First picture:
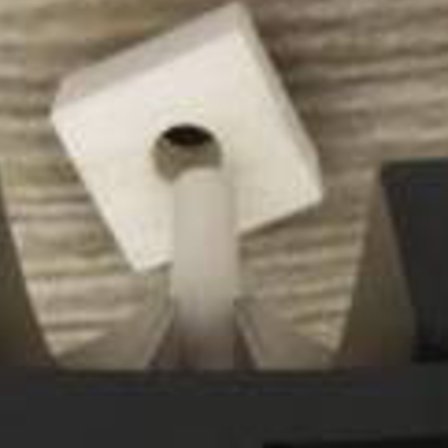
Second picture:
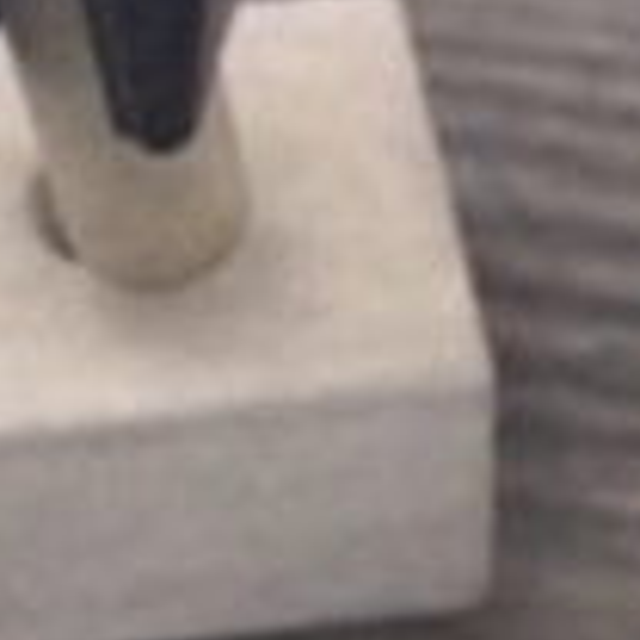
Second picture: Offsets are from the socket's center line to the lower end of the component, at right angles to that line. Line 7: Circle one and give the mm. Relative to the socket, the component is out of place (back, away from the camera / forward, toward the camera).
Forward, toward the camera, 4.1 mm

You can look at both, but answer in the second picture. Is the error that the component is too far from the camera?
No

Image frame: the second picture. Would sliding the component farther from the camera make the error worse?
No

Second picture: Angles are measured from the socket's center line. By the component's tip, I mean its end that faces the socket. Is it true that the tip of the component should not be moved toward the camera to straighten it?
No

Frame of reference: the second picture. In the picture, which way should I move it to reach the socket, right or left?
left

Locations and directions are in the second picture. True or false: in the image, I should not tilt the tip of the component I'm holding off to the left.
False
